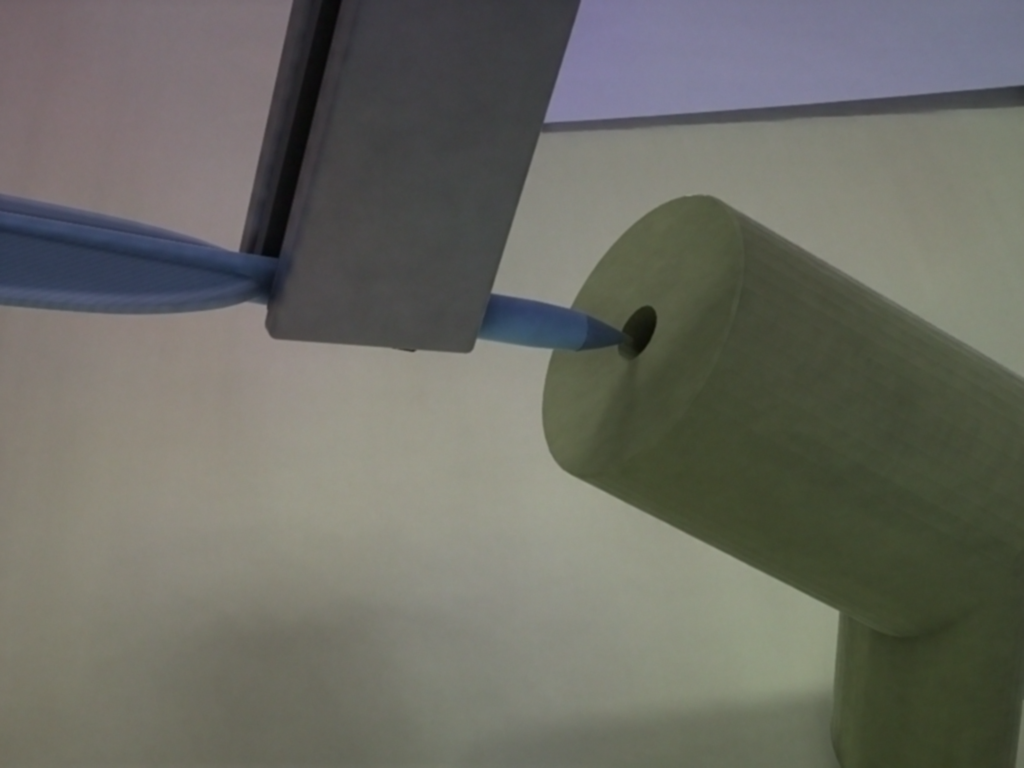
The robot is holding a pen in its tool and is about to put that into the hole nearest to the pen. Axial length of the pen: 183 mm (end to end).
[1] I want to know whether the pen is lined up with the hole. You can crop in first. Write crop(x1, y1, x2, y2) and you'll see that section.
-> crop(440, 210, 680, 450)
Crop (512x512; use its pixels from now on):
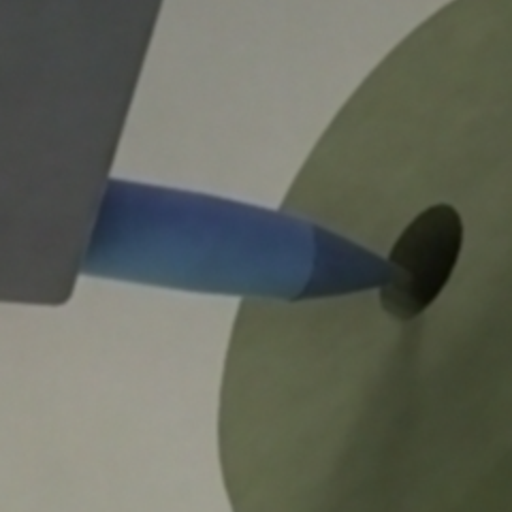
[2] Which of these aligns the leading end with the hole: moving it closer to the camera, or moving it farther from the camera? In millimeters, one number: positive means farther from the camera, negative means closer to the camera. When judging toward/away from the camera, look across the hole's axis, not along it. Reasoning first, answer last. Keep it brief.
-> Leading end at (411, 277), hole at (420, 262)
Gap along the axis ≈ 1.4 mm
Pushed straight in, it lands at (426, 285)
Its miss has a component of 16.2 px closer to the camera
Scale that way ≈ 7.07 px/mm
Offset = 16.2 / 7.07 = 2.3 mm
So: 2.3
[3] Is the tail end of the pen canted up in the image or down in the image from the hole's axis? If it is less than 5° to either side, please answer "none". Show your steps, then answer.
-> Leading end at (411, 277)
20 mm back along its center line: (154, 237)
If it were straight, that would be at (181, 152)
The difference has a component of 88.0 px down in the image
At about 14.92 px/mm, that's 88.0 / 14.92 = 5.9 mm
Its tail end leans asin(5.9 / 20) = 17° that way, so its leading end points up in the image
So: down
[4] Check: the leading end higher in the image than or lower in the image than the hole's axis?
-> lower
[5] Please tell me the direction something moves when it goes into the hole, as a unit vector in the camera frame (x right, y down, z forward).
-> [0.79, 0.41, 0.46]
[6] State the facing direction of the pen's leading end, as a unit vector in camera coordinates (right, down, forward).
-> [0.88, 0.12, 0.46]
